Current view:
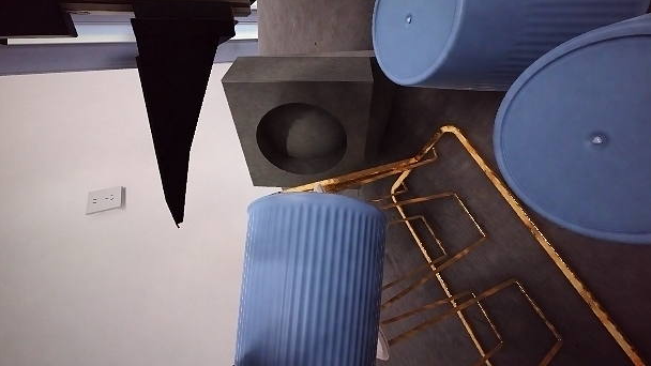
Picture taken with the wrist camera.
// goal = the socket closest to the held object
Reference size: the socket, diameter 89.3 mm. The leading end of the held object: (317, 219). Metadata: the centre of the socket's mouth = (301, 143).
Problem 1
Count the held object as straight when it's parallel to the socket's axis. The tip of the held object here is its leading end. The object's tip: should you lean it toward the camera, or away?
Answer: away

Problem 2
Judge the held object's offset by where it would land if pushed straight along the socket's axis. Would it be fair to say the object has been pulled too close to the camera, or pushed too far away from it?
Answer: pulled

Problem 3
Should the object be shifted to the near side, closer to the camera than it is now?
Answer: No

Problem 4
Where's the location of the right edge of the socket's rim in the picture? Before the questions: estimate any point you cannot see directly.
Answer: (346, 149)

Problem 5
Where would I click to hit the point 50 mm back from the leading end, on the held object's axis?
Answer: (309, 312)

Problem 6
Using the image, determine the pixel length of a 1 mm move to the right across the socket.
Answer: 1.0

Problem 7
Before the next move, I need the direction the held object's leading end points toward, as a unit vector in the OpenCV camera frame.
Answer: [0.08, -0.88, 0.47]

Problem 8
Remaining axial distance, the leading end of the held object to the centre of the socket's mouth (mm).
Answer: 109.8 mm

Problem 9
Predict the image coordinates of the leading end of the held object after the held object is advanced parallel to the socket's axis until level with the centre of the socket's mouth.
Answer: (326, 118)

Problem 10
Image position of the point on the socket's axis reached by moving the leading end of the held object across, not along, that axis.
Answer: (284, 243)

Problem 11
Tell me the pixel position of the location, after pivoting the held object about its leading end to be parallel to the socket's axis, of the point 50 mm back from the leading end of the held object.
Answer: (310, 307)
